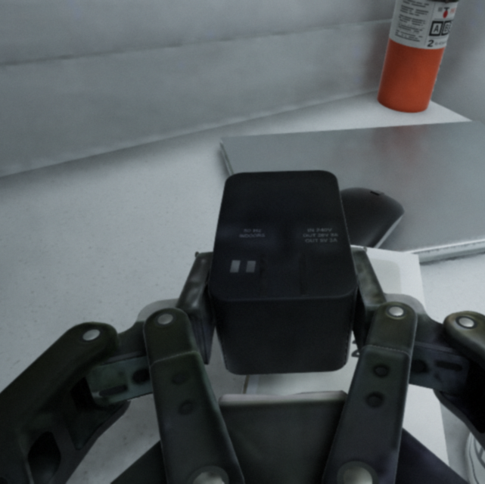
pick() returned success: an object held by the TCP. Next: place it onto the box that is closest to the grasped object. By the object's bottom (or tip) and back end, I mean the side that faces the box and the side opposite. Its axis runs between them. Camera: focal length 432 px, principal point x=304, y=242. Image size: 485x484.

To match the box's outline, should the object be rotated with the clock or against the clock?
with

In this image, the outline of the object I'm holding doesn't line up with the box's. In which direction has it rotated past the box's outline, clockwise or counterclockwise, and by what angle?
Counterclockwise, 9°.

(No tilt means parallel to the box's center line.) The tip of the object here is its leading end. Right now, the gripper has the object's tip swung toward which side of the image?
Right

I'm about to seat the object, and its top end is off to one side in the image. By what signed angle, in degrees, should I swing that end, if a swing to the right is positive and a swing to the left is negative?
5°

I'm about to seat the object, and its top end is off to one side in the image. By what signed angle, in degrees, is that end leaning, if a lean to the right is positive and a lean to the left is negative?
-5°

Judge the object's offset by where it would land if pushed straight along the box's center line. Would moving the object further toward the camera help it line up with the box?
No

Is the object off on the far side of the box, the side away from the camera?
No

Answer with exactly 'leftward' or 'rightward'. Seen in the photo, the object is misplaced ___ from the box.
leftward
